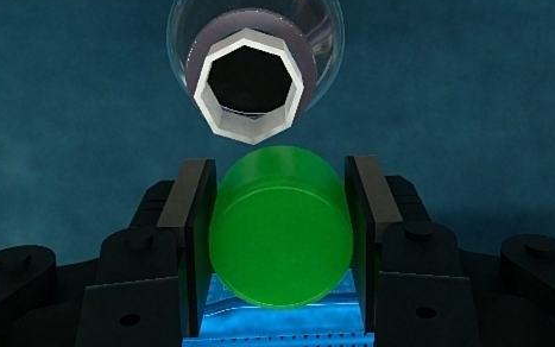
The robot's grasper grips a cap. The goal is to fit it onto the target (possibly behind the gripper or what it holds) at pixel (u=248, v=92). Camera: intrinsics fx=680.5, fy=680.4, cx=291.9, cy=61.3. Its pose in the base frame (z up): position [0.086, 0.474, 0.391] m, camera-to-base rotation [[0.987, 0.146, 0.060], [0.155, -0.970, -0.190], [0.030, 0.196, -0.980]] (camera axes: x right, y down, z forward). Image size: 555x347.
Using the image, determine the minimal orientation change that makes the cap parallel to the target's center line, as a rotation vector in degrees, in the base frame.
[-3, 1, 0]

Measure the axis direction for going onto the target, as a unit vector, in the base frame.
[0.00, 0.00, -1.00]

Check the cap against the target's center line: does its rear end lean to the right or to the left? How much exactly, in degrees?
left, 1 degree

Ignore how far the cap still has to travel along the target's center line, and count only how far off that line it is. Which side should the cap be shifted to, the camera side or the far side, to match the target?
The camera side, 26.6 mm.

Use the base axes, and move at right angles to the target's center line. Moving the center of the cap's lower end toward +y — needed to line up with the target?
yes

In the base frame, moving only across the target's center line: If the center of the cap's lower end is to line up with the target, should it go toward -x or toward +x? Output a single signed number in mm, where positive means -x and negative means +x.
11.5

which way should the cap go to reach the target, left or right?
left

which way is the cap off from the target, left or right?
right

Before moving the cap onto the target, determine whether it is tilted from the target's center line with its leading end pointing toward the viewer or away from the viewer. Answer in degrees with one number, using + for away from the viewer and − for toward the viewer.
-2

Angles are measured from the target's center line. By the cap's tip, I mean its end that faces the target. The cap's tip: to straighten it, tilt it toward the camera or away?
Away, by 2°.

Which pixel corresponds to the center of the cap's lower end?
(281, 207)

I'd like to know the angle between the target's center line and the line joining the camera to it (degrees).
14 degrees

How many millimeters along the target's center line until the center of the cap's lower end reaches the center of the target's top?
Unclear when looking along the axis: probably 0 to 9 mm. A side view would settle it.

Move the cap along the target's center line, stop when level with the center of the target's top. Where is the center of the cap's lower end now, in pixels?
(281, 201)
